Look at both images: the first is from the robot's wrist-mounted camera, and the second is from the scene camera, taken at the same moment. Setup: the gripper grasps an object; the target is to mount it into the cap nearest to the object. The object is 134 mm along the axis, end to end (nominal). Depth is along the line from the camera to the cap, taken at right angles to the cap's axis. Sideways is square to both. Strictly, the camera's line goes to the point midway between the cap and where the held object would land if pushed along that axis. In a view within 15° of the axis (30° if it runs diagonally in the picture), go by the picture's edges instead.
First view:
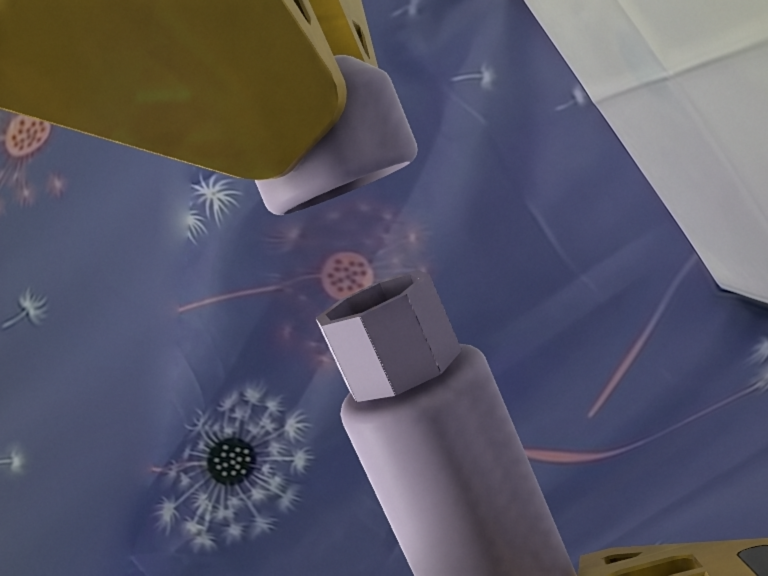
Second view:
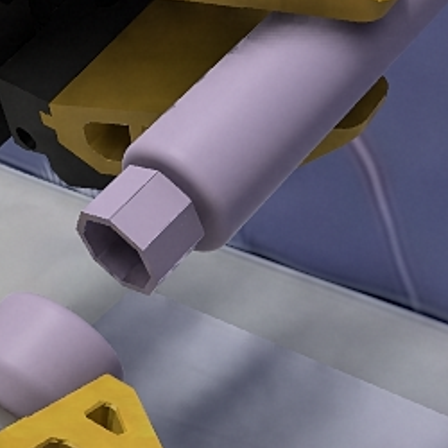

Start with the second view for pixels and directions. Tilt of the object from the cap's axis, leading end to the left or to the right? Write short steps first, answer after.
Leading end at (116, 254)
50 mm back along its center line: (302, 66)
If it were straight, that would be at (271, 56)
The difference has a component of 30.6 px to the right
At about 5.7 px/mm, that's 30.6 / 5.7 = 5.4 mm
Its tail end leans asin(5.4 / 50) = 6° that way, so its leading end points to the left
Answer: Left

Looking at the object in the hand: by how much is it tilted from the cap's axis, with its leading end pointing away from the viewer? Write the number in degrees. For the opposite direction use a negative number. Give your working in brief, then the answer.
Leading end at (116, 254)
50 mm back along its center line: (302, 66)
If it were straight, that would be at (271, 56)
The difference has a component of 13.9 px toward the viewer
At about 4.32 px/mm, that's 13.9 / 4.32 = 3.2 mm
Its tail end leans asin(3.2 / 50) = 4° that way, so its leading end points away from the viewer
Answer: +4

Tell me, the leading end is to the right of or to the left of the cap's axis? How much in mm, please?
Left, 1.9 mm
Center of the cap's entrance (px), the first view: (346, 187)
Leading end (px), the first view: (371, 296)
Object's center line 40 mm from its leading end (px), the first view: (481, 544)
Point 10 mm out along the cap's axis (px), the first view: (375, 257)
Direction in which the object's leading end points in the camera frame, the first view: [-0.40, -0.90, -0.20]
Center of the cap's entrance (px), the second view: (68, 337)
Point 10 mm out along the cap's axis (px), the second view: (106, 288)
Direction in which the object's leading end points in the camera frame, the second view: [-0.64, 0.70, -0.32]
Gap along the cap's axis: 14.7 mm
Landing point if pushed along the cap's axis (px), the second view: (60, 326)
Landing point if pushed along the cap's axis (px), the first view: (329, 194)

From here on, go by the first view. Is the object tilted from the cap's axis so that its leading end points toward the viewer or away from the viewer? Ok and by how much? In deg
Toward, 7°

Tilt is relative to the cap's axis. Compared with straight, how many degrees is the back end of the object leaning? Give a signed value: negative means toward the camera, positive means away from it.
+7°
